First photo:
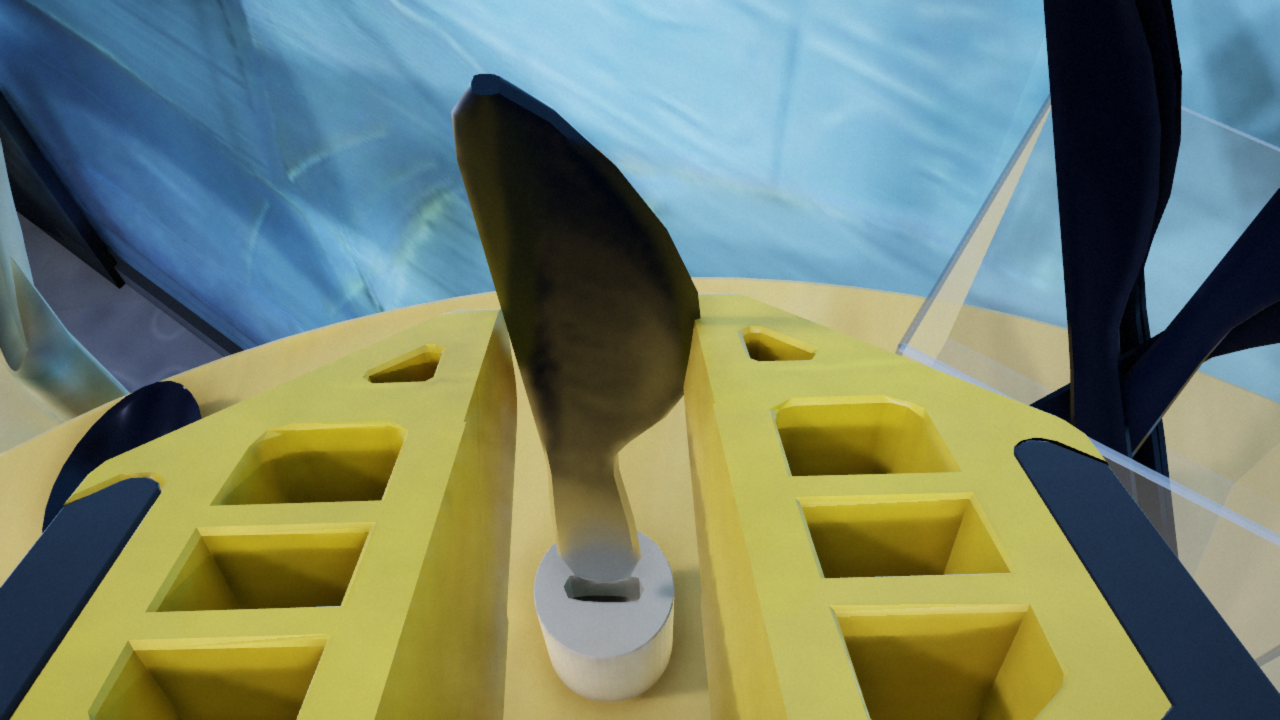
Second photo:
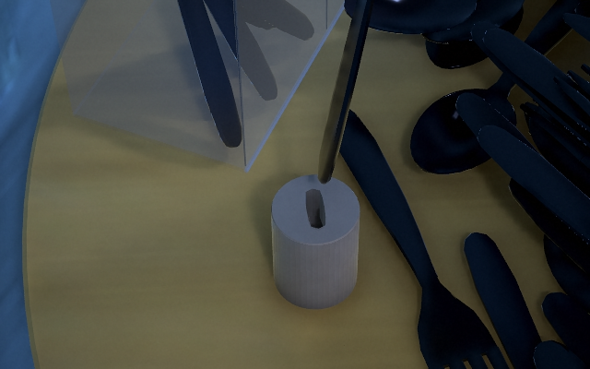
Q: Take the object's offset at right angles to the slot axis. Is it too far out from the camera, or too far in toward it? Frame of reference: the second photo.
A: Too far out from the camera, 0.7 mm.
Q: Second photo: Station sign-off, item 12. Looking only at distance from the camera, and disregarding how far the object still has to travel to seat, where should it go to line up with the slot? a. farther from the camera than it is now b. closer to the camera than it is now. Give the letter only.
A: b
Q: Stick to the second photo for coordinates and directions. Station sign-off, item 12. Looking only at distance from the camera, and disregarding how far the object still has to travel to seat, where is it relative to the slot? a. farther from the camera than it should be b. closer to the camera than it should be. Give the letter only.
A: a
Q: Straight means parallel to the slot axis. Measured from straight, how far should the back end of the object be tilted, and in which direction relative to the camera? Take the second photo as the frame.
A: 3.5°, toward the camera
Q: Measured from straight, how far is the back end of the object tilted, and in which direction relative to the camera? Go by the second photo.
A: 3.5°, away from the camera
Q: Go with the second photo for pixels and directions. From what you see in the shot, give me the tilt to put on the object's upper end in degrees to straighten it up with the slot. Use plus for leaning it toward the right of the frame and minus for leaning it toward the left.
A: -8.6°
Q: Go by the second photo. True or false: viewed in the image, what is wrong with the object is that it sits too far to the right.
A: True
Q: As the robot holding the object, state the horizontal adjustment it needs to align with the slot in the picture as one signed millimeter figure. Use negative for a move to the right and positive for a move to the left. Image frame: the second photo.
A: +2.0 mm
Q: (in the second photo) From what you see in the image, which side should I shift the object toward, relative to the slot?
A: The left
